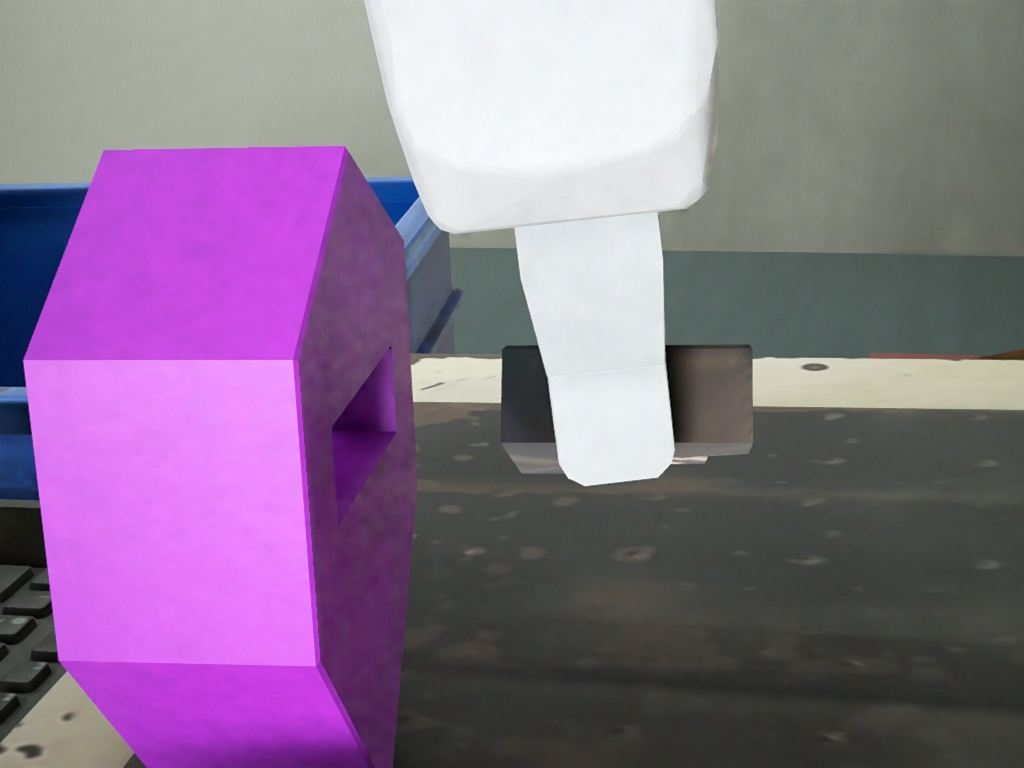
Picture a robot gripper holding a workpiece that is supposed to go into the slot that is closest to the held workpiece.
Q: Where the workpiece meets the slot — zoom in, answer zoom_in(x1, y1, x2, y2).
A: zoom_in(250, 180, 820, 750)
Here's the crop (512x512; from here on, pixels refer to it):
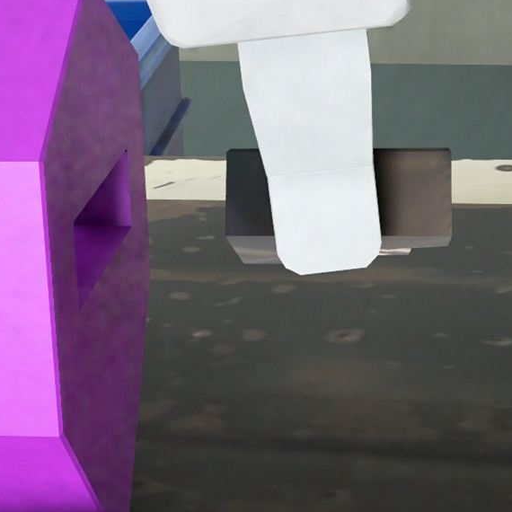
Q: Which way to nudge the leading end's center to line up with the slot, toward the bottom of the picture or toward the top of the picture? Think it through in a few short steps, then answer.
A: Leading end at (235, 209), slot at (104, 224)
Gap along the axis ≈ 25.7 mm
Pushed straight in, it lands at (106, 209)
Its miss has a component of 14.7 px toward the top of the picture
Scale that way ≈ 5.1 px/mm
Offset = 14.7 / 5.1 = 2.9 mm
Answer: Down
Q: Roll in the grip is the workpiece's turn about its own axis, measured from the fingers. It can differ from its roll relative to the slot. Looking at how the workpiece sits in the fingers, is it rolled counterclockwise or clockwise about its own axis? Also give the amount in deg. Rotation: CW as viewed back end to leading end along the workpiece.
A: Clockwise, 20°
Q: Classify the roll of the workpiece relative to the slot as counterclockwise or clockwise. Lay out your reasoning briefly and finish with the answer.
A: Across its leading end, its midline runs from (235, 250) to (236, 169)
Matched to the slot, that would run from (236, 248) to (234, 170)
So it's rolled about 25° clockwise
Answer: Clockwise
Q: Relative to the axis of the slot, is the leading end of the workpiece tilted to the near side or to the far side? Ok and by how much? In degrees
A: Near side, 3°
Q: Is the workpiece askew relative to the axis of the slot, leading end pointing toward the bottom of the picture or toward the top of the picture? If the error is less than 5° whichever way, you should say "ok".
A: ok
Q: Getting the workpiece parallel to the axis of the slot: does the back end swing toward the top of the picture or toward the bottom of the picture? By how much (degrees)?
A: 0°
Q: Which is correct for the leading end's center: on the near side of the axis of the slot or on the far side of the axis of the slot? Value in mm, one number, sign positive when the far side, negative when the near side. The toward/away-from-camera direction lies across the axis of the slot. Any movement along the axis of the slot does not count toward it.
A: 1.2
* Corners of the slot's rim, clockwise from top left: (127, 147), (131, 225), (79, 311), (73, 222)
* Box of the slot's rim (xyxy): [73, 147, 131, 311]
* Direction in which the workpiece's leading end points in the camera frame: [-1.00, 0.00, 0.08]
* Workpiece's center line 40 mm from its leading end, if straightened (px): (443, 210)
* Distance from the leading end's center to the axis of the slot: 3.1 mm
